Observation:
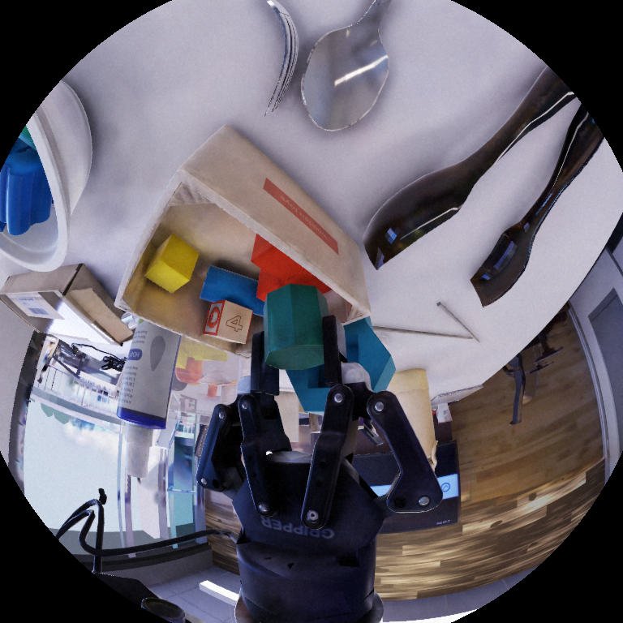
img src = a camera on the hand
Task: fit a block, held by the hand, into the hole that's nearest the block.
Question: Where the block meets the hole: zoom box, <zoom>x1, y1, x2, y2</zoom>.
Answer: <zoom>270, 300, 390, 420</zoom>
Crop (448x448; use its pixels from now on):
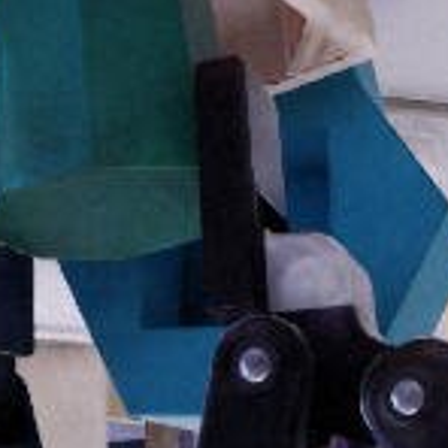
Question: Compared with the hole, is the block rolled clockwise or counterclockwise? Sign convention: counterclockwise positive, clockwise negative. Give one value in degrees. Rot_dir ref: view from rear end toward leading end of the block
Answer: 10
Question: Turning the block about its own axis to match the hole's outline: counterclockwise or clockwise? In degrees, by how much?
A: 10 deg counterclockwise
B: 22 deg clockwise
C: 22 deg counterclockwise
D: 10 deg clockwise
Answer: D
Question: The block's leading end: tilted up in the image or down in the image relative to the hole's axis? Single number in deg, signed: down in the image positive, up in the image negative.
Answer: -2
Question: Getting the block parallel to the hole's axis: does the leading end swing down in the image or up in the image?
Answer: Down
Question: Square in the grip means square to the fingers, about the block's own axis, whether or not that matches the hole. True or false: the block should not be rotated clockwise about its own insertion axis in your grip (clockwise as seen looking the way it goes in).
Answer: False
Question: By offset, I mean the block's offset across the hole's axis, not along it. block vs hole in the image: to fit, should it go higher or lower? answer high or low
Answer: low
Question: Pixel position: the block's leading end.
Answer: (154, 148)
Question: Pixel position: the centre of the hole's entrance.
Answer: (234, 229)
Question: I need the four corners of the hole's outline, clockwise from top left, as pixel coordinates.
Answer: (149, 150), (327, 125), (332, 318), (140, 329)
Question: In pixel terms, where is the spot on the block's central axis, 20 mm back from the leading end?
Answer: (99, 107)
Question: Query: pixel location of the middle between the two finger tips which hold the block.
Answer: (98, 101)
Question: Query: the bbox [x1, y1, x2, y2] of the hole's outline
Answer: [140, 125, 332, 329]
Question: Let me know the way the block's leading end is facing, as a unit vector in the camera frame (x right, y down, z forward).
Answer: [0.45, 0.43, 0.78]
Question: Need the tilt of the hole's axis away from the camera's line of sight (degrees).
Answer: 26 deg
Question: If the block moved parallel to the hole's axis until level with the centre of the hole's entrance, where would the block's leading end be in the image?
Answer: (233, 218)
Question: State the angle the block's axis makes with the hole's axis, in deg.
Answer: 3 deg
